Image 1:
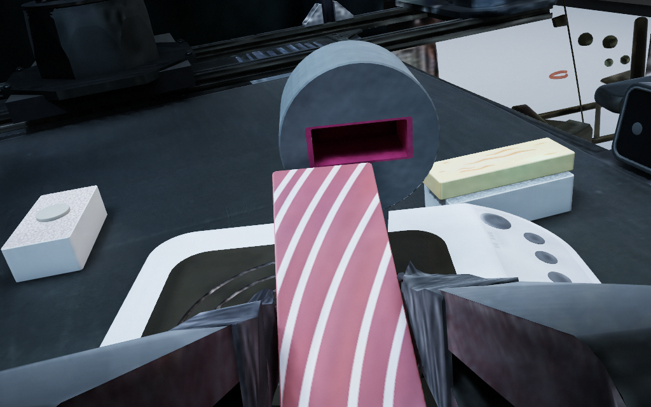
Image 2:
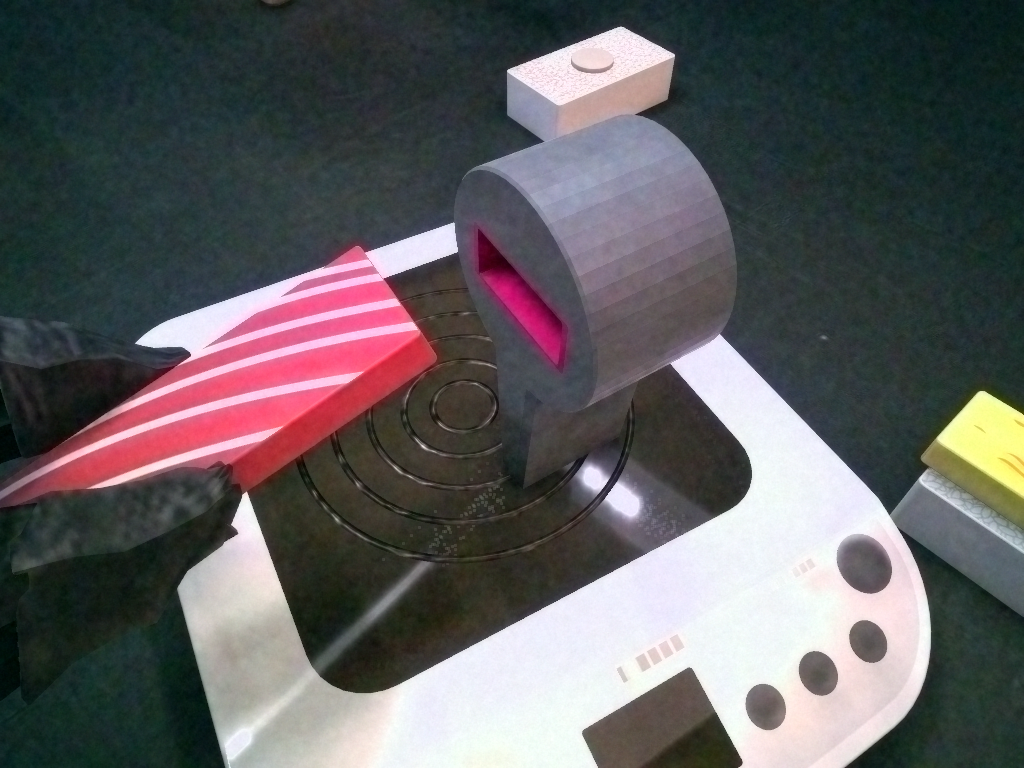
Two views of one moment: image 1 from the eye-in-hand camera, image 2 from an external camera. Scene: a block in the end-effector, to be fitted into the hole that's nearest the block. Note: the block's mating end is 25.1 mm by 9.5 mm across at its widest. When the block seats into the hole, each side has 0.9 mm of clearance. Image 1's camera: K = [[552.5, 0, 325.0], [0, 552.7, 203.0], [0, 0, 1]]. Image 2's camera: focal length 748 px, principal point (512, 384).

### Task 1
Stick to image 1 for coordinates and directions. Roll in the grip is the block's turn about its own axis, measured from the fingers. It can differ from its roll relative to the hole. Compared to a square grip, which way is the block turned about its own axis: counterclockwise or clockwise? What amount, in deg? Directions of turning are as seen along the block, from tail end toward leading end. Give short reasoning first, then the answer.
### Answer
Across its leading end, its midline runs from (274, 184) to (371, 174)
Square in the fingers, that would run from (274, 186) to (371, 172)
So it's rolled about 3° clockwise
Answer: 3° clockwise
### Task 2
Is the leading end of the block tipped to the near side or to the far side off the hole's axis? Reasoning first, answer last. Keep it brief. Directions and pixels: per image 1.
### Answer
If it were straight, the block would be seen about 24° from end-on
It's seen about 41° from end-on
Its tail end leans 41 - 24 = 17° to the far side, so its leading end points to the near side
Answer: near side
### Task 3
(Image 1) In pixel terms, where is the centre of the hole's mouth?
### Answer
(360, 143)
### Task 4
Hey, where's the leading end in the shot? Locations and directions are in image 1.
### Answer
(322, 179)
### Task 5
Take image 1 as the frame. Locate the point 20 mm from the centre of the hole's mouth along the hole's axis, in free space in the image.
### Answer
(369, 171)
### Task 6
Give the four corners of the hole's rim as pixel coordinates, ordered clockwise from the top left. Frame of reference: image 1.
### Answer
(310, 129), (406, 119), (407, 156), (314, 166)
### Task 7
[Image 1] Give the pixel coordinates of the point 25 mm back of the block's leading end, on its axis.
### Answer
(332, 252)
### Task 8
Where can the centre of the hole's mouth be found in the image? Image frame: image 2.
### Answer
(517, 296)
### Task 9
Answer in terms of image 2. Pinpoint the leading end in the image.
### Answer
(399, 299)
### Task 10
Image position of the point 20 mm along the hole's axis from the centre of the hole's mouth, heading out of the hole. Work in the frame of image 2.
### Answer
(416, 340)
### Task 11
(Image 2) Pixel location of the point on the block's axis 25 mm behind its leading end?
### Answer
(281, 379)
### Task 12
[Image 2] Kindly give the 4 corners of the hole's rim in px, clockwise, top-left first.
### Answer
(477, 227), (562, 323), (557, 367), (478, 273)
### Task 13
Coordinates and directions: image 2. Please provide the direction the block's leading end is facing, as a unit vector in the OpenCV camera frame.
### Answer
[0.81, -0.57, 0.10]
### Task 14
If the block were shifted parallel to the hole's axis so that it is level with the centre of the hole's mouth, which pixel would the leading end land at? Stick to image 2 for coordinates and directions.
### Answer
(483, 264)
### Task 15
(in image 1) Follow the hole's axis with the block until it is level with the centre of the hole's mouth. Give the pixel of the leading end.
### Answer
(319, 154)
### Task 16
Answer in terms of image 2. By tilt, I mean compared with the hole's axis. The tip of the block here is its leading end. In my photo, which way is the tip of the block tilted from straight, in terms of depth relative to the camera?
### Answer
Toward the camera
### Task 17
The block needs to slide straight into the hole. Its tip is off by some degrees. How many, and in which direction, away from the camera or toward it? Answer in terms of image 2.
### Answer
13 degrees, toward the camera.
